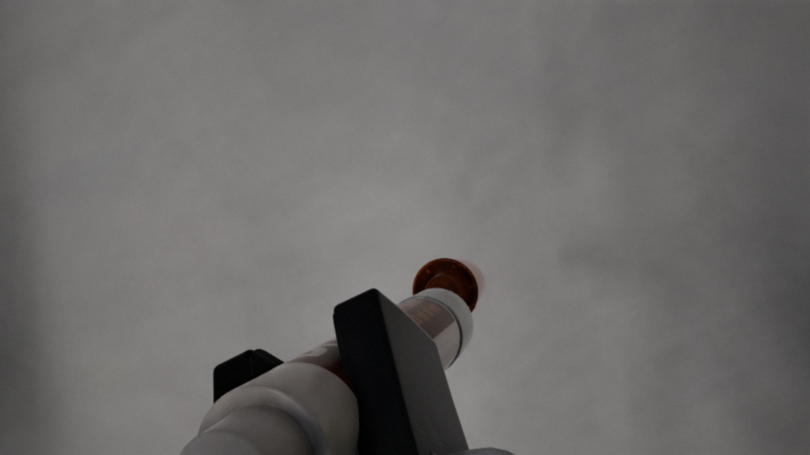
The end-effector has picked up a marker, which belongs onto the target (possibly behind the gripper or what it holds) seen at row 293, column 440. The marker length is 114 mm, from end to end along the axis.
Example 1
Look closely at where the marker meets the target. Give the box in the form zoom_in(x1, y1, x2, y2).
zoom_in(380, 250, 500, 370)
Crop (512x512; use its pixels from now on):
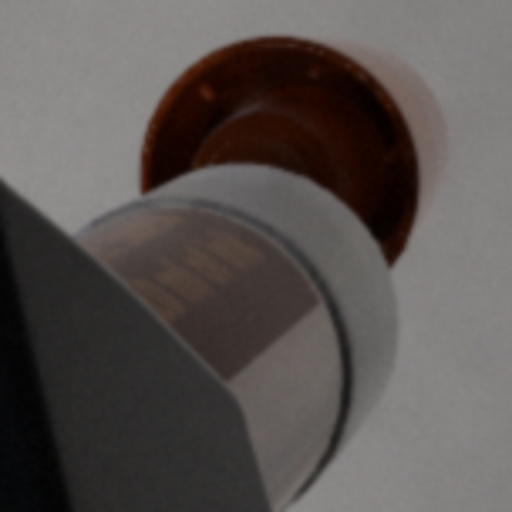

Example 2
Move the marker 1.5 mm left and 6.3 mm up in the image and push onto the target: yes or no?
Yes. It's already straight, so go ahead.

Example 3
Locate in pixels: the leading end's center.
(246, 318)

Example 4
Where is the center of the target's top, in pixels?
(258, 188)

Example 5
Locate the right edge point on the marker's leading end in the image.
(401, 324)

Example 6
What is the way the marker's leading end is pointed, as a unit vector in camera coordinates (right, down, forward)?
[0.26, -0.03, 0.97]

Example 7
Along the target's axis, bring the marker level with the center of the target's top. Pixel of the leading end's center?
(282, 293)

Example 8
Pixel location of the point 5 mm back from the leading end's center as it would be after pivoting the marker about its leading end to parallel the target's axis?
(226, 332)
